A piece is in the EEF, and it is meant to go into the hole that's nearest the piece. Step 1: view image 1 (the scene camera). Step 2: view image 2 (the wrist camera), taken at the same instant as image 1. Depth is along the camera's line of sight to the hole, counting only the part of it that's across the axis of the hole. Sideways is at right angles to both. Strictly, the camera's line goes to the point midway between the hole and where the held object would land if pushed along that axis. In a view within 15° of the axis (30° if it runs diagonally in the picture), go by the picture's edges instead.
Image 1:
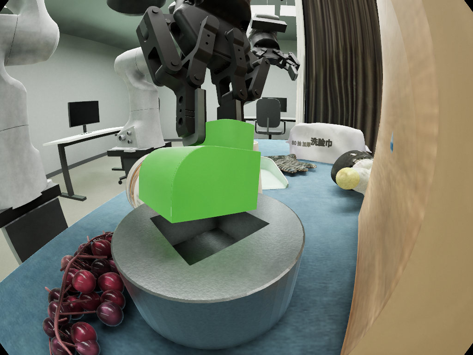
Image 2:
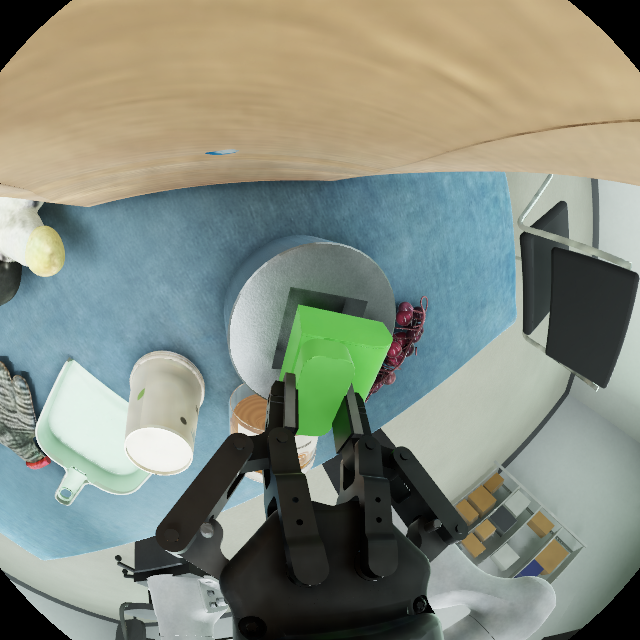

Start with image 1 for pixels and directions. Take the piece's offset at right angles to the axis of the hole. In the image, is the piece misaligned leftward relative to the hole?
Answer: Yes
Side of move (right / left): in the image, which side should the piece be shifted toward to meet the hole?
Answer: Right
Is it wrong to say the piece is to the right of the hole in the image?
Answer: Yes
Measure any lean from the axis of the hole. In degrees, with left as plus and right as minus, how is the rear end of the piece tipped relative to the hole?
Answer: -7°
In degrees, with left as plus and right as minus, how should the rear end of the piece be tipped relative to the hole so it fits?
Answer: +7°
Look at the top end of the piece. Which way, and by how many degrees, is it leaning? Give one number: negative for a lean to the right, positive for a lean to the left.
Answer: -7°
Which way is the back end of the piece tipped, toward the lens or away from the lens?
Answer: Away from the lens
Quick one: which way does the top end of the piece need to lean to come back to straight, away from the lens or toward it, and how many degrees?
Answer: Toward the lens, 13°
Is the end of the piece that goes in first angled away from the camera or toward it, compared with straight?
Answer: toward
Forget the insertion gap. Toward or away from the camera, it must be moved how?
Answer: Toward the camera
